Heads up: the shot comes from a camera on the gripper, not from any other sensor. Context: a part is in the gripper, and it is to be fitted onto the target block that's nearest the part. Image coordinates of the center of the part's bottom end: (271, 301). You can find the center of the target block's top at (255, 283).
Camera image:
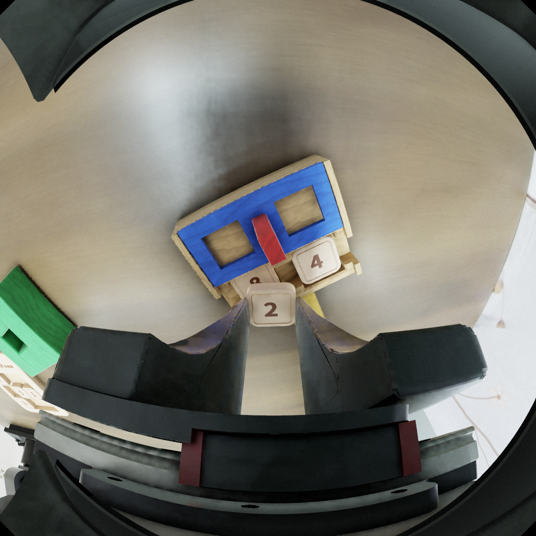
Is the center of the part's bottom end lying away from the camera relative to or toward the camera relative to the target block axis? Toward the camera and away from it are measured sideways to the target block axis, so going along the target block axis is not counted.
Away
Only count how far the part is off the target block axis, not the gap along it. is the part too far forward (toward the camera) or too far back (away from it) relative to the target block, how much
too far back, 4 mm
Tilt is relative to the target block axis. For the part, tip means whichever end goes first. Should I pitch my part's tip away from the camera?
No.
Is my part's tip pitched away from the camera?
Yes.
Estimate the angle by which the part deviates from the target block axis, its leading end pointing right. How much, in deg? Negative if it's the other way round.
10.3
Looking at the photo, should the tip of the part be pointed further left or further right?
It should be pointed further left.
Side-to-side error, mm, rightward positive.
7 mm
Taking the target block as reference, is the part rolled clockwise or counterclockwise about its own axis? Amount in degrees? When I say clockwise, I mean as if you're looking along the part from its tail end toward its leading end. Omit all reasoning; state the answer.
Clockwise, 20.9 degrees
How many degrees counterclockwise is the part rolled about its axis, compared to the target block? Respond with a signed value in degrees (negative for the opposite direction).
-20.9
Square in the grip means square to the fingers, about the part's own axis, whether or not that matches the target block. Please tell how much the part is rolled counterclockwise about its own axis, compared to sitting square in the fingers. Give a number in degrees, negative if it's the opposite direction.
1.4
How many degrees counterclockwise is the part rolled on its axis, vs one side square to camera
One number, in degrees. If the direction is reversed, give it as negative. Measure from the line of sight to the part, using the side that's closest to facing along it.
3.3
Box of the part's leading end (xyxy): [246, 281, 295, 319]
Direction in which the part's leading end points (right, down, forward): [0.02, -0.51, 0.86]
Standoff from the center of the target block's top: 16 mm
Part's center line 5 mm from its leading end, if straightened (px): (273, 306)
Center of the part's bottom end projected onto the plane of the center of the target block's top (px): (267, 286)
